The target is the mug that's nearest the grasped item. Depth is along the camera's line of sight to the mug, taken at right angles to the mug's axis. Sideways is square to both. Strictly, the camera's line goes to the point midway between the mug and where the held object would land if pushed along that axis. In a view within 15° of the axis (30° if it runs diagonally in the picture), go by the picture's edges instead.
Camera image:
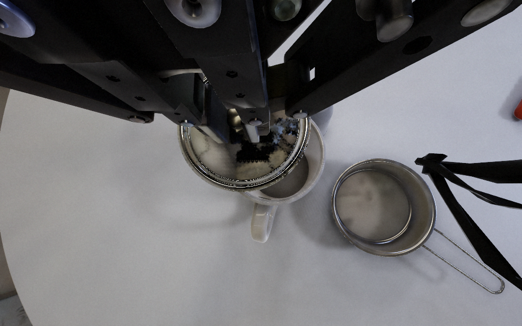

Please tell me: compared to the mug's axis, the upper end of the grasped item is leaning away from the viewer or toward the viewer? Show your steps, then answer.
Leading end at (243, 125)
10 mm back along its center line: (240, 120)
If it were straight, that would be at (239, 119)
The difference has a component of 1.1 px toward the viewer
At about 1.33 px/mm, that's 1.1 / 1.33 = 0.8 mm
Its upper end leans asin(0.8 / 10) = 5° that way, so its leading end points away from the viewer
Answer: Toward

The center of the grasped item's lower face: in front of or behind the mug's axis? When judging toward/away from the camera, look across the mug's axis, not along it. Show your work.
Leading end at (243, 125), mug at (272, 152)
Gap along the axis ≈ 15.1 mm
Pushed straight on, it lands at (247, 131)
Its miss has a component of 29.9 px away from the viewer
Scale that way ≈ 1.18 px/mm
Offset = 29.9 / 1.18 = 25.3 mm
Answer: Behind

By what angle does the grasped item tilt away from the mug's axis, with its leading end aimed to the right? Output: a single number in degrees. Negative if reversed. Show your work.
Leading end at (243, 125)
10 mm back along its center line: (240, 120)
If it were straight, that would be at (239, 119)
The difference has a component of 0.6 px to the right
At about 1.45 px/mm, that's 0.6 / 1.45 = 0.4 mm
Its upper end leans asin(0.4 / 10) = 2° that way, so its leading end points to the left
Answer: -2

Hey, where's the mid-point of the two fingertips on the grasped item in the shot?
(239, 128)

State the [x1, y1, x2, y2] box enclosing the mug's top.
[222, 104, 326, 205]

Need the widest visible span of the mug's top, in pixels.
104 px

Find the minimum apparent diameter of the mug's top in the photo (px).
100 px

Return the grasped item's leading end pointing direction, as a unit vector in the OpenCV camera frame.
[0.08, 0.12, 0.99]

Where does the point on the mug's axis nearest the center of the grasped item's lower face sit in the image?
(270, 147)
